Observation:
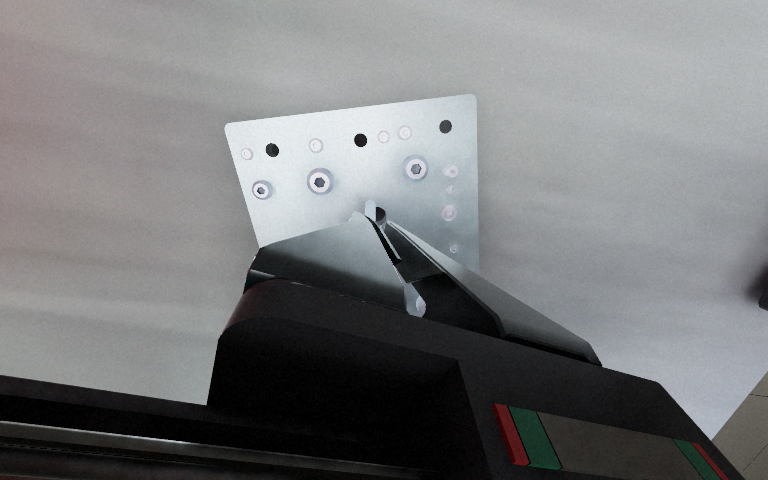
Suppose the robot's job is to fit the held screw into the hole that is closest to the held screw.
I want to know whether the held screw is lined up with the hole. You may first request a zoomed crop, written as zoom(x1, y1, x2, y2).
zoom(330, 150, 430, 250)
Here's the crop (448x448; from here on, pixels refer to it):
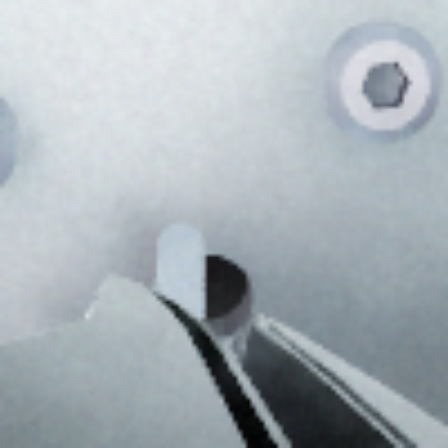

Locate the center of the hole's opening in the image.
x=209, y=298

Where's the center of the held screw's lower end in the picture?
x=181, y=240

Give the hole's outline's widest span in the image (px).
89 px

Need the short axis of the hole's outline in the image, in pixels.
86 px

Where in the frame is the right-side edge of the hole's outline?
x=254, y=297

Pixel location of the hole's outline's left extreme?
x=164, y=299

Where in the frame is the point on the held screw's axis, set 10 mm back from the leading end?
x=179, y=291

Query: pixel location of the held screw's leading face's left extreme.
x=158, y=239

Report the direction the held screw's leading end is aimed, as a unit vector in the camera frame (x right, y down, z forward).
[-0.02, -0.63, 0.78]

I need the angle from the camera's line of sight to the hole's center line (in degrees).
15 degrees

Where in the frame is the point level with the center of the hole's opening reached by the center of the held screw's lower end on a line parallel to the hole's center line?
x=180, y=233

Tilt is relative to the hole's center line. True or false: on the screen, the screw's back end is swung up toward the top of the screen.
False

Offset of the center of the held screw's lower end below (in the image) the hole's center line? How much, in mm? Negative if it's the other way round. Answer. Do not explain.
-7.4
